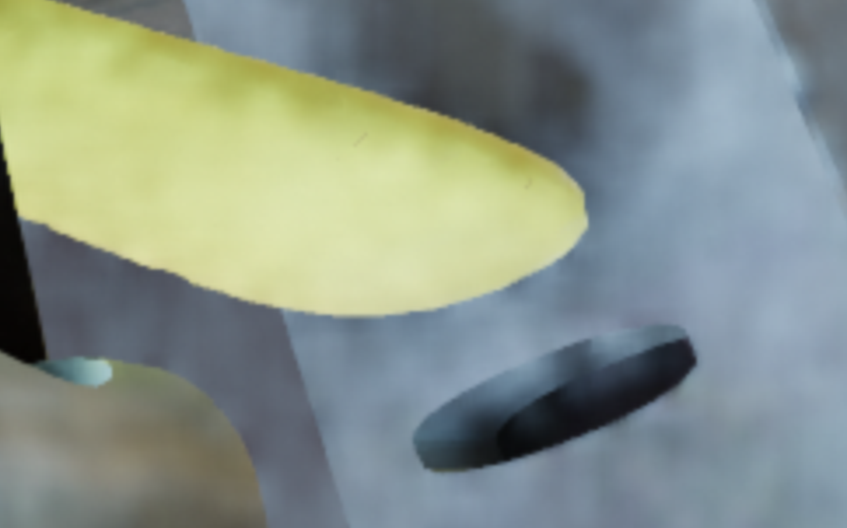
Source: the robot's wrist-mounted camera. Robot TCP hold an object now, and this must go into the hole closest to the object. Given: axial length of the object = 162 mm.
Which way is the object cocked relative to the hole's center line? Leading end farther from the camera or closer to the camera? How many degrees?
1.5 degrees closer

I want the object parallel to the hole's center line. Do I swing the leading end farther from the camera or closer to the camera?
farther

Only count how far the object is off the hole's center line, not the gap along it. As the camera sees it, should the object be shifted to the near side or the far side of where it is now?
the far side

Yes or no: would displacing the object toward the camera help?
No

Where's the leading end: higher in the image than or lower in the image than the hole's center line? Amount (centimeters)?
0.89 cm higher

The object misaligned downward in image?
No

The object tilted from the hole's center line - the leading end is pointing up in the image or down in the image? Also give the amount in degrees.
7.2 degrees down

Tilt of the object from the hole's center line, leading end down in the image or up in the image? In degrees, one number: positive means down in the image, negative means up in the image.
7.2
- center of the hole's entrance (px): (548, 400)
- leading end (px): (511, 268)
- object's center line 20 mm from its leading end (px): (338, 214)
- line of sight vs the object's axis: 33.0 degrees
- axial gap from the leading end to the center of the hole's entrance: 0.93 cm
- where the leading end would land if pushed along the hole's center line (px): (581, 274)
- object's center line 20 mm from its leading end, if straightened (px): (343, 254)
